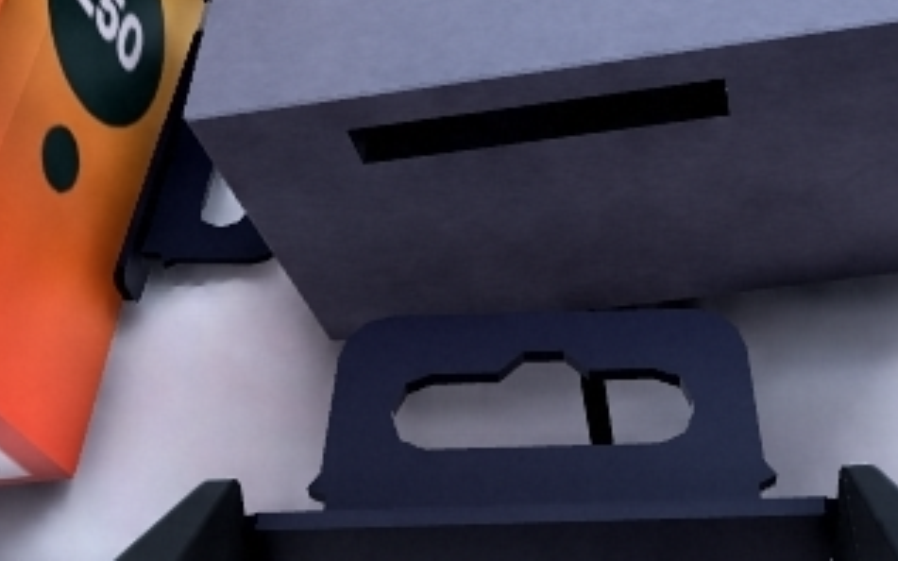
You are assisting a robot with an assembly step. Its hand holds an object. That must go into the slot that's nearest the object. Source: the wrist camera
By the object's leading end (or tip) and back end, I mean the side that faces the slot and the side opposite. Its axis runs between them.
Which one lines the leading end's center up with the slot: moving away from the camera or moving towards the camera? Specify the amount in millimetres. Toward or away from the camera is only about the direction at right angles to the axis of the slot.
3.1 mm away

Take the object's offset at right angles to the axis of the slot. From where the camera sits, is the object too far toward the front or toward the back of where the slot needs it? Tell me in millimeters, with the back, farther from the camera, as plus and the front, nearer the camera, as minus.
-3.1 mm

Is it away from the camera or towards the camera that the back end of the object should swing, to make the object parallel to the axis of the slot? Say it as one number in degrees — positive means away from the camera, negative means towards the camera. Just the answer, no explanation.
7

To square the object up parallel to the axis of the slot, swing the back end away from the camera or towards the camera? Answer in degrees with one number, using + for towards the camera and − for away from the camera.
-7

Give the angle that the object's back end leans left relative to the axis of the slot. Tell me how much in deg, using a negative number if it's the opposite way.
1

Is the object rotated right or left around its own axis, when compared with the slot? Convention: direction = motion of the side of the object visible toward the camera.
Right

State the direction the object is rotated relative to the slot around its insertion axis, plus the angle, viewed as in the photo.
clockwise, 10°
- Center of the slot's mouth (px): (538, 122)
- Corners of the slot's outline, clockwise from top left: (346, 130), (724, 78), (729, 115), (363, 164)
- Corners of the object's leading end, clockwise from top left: (360, 316), (724, 307), (723, 318), (362, 327)
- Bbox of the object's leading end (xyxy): [360, 307, 724, 327]
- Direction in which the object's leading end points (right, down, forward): [-0.03, -0.63, 0.78]
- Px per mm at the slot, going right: 8.2
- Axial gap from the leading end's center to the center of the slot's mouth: 28.1 mm
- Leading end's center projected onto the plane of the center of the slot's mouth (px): (540, 106)
